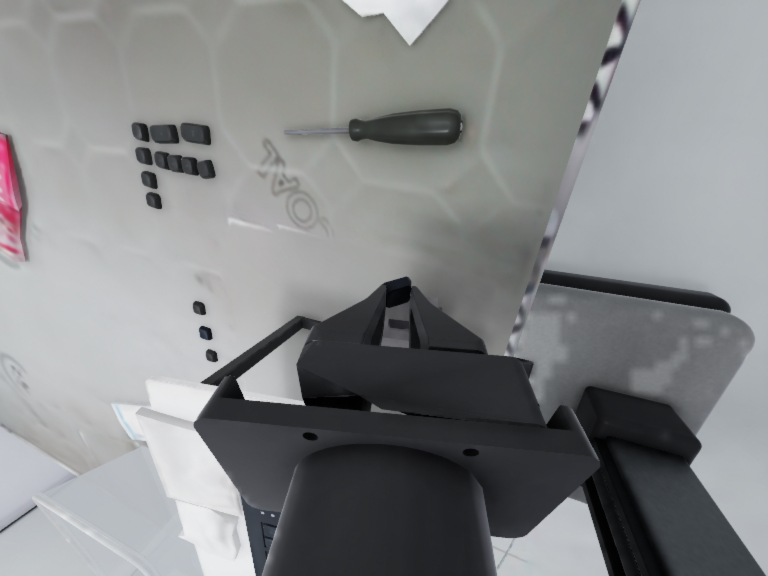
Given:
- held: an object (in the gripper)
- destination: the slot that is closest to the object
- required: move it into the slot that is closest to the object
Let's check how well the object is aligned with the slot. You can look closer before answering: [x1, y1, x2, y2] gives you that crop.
[350, 250, 450, 350]
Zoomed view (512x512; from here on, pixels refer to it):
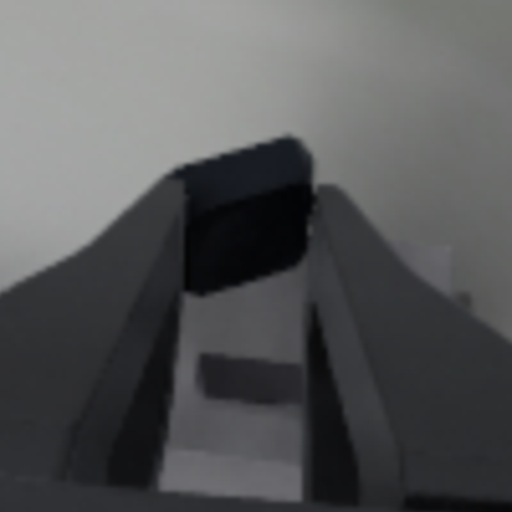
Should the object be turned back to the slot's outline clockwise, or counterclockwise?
clockwise
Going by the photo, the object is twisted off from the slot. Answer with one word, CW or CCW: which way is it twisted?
CCW
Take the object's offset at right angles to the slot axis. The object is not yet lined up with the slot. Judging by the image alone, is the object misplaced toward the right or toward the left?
Toward the left
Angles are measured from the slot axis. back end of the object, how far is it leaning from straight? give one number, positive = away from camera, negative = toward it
+3.8°
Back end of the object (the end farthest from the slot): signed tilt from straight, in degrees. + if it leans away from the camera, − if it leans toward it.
3.8°
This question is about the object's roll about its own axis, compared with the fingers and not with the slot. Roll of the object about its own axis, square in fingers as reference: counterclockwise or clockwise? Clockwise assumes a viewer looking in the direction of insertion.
counterclockwise
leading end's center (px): x=237, y=271
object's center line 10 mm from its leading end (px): x=241, y=218
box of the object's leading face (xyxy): [166, 234, 301, 303]
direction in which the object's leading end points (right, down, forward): [-0.01, 0.66, 0.75]
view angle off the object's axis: 38.7°
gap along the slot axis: 26.9 mm
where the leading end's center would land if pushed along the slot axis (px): x=247, y=382
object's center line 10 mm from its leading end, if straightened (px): x=233, y=223
